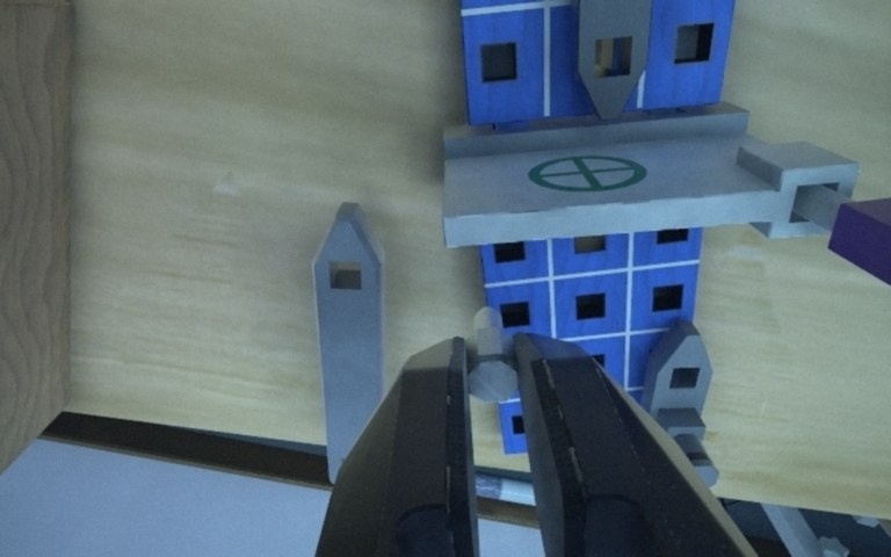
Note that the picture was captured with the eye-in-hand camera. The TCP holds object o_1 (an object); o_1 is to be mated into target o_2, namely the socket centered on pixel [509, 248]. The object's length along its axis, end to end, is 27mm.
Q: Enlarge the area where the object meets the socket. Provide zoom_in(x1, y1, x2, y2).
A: zoom_in(360, 190, 600, 430)
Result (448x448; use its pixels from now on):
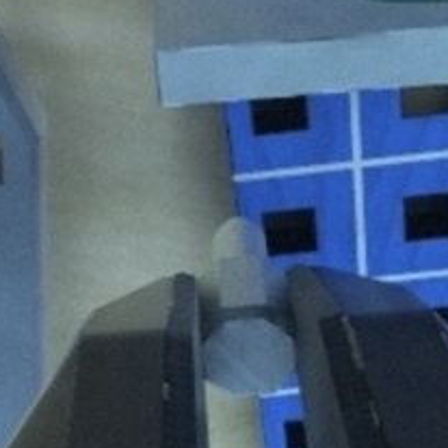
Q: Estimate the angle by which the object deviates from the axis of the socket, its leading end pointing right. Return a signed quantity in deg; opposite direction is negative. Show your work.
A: Leading end at (238, 230)
20 mm back along its center line: (245, 318)
If it were straight, that would be at (248, 330)
The difference has a component of 1.2 px left
At about 9.28 px/mm, that's 1.2 / 9.28 = 0.1 mm
Its rear end leans asin(0.1 / 20) = 0° that way
So: 0
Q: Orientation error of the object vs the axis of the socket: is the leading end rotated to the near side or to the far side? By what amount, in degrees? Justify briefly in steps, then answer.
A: If it were straight, the object would be seen about 33° from end-on
It's seen about 28° from end-on
Its rear end leans 33 - 28 = 5° to the near side, so its leading end points to the far side
So: far side, 5°
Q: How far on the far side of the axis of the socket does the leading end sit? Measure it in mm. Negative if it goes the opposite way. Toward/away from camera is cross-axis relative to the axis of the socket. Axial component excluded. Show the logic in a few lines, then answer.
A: Leading end at (238, 230), socket at (279, 108)
Gap along the axis ≈ 25.9 mm
Pushed straight in, it lands at (228, 137)
Its miss has a component of 20.9 px to the far side
Scale that way ≈ 6.01 px/mm
Offset = 20.9 / 6.01 = 3.5 mm
So: 3.5
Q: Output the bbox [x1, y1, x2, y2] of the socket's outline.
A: [250, 80, 307, 134]
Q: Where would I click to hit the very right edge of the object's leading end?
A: (258, 227)
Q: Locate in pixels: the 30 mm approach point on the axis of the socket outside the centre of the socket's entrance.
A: (302, 214)
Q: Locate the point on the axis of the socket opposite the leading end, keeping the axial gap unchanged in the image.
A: (298, 197)
